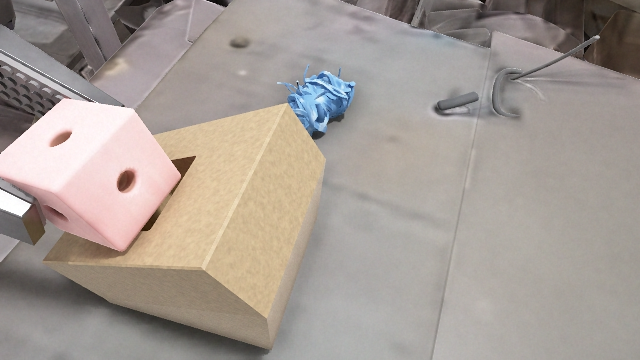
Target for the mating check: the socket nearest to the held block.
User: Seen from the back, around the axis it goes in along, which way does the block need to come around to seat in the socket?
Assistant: Counterclockwise
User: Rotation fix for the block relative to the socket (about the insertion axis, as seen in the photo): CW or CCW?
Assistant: CCW
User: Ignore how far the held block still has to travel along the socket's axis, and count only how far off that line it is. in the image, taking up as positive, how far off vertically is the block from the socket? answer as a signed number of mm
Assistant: -7 mm
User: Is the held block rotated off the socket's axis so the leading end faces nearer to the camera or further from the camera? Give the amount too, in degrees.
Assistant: further, 15°
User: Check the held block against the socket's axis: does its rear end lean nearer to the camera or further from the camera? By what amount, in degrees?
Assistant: nearer, 15°
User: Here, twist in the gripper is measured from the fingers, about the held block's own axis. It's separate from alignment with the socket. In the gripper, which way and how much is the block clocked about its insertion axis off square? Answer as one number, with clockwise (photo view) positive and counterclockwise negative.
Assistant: 5°
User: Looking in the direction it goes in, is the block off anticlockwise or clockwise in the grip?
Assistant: clockwise
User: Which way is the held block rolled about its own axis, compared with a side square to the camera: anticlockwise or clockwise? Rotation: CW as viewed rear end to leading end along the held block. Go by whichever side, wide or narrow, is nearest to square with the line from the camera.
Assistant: anticlockwise
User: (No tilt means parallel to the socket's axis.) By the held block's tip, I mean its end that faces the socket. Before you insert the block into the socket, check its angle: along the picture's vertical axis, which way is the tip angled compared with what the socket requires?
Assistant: Down
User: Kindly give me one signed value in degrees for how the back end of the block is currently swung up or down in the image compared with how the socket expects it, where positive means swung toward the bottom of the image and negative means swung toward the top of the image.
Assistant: -6°
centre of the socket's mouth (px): [145, 193]
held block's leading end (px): [122, 203]
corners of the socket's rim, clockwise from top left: [142, 165], [197, 155], [149, 231], [93, 233]
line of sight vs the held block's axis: 53°
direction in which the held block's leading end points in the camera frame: [0.21, 0.64, 0.74]
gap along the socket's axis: 4 mm
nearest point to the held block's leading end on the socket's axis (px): [136, 185]
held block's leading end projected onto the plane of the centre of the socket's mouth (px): [132, 210]
